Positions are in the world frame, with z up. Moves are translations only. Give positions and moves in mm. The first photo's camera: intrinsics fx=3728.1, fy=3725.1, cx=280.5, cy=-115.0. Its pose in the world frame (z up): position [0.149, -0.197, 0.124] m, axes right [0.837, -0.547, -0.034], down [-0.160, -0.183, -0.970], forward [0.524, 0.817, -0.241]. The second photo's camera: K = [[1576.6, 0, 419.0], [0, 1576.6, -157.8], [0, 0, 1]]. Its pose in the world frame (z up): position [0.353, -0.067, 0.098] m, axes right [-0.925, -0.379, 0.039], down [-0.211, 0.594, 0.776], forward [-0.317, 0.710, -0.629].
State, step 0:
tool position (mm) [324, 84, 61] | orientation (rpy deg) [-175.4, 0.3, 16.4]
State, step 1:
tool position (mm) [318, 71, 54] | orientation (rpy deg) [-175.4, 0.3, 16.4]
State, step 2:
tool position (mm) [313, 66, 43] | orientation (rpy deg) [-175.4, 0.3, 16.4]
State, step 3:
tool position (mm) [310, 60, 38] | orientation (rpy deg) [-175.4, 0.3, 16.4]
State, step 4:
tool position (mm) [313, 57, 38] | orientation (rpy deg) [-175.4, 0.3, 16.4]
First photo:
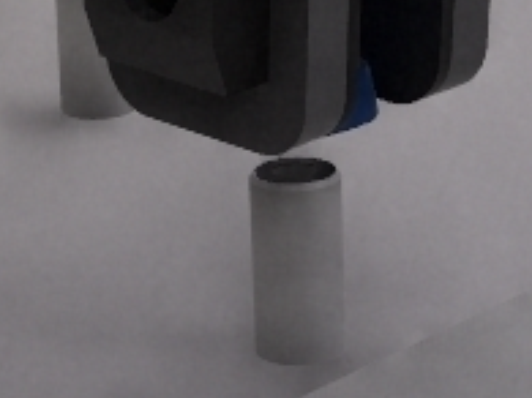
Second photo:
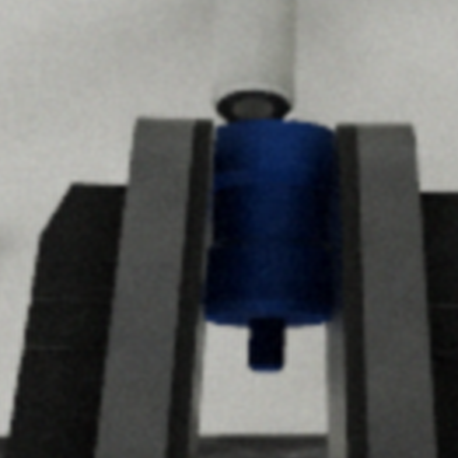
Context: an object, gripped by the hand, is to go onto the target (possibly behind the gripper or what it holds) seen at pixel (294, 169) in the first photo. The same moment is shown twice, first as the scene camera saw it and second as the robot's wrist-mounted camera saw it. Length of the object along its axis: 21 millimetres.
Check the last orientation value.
[-175.4, 0.3, 16.4]
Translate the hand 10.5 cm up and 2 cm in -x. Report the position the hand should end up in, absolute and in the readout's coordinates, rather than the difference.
[293, 57, 143]
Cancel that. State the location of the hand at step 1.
[318, 71, 54]
